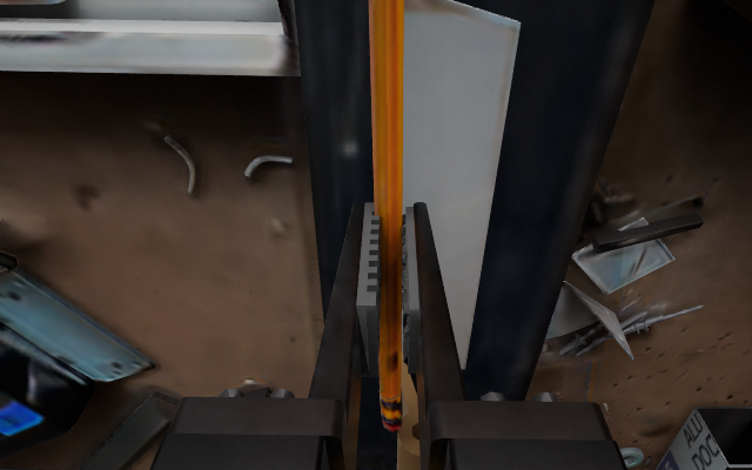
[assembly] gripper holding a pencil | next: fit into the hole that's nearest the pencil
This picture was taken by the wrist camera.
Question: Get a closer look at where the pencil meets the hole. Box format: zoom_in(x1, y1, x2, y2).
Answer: zoom_in(290, 330, 430, 470)
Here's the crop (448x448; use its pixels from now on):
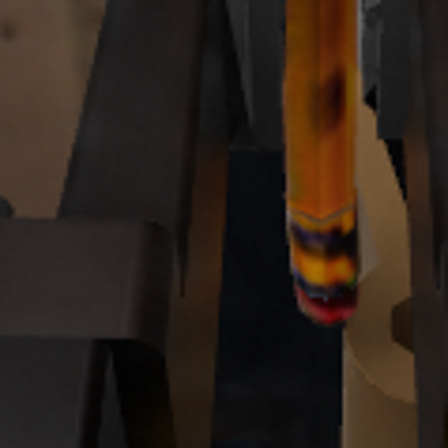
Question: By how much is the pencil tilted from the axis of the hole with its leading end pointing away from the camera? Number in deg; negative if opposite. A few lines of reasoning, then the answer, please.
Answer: Leading end at [328, 304]
30 mm back along its center line: [323, 152]
If it were straight, that would be at [330, 154]
The difference has a component of 1.3 px further from the camera
At about 7.62 px/mm, that's 1.3 / 7.62 = 0.2 mm
Its rear end leans asin(0.2 / 30) = 0° that way
Final answer: 0
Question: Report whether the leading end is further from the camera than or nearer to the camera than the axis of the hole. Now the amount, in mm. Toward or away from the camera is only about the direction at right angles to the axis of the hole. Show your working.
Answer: Leading end at [328, 304], hole at [425, 324]
Gap along the axis ≈ 12.2 mm
Pushed straight in, it lands at [327, 357]
Its miss has a component of 41.0 px nearer to the camera
Scale that way ≈ 7.31 px/mm
Offset = 41.0 / 7.31 = 5.6 mm
Final answer: 5.6 mm nearer
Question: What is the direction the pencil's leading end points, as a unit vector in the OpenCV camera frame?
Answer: [0.04, 0.80, 0.60]
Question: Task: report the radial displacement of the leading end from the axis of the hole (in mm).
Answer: 13.6
